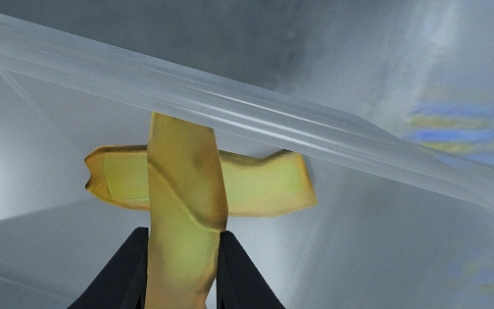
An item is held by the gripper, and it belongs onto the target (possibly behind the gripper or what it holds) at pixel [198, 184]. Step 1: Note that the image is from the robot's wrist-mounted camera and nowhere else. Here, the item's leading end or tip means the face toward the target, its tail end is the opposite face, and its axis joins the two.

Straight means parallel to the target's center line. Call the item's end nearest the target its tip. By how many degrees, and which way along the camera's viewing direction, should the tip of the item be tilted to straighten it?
5.7° away from the camera
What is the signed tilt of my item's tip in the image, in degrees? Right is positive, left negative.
-7.3°
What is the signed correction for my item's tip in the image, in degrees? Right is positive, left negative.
7.3°
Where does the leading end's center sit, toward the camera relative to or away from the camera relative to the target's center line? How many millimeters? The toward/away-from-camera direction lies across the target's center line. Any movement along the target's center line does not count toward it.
1.7 mm toward
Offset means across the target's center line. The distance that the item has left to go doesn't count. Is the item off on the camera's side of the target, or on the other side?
the camera's side
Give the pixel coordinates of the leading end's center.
(184, 237)
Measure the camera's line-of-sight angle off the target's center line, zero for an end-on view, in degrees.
29.4
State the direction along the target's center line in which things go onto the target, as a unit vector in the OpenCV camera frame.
[0.10, -0.24, 0.97]
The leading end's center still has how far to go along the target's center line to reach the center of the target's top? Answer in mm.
30.3 mm
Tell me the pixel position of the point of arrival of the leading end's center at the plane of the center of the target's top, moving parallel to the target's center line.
(196, 178)
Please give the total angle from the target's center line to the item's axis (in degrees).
9.2
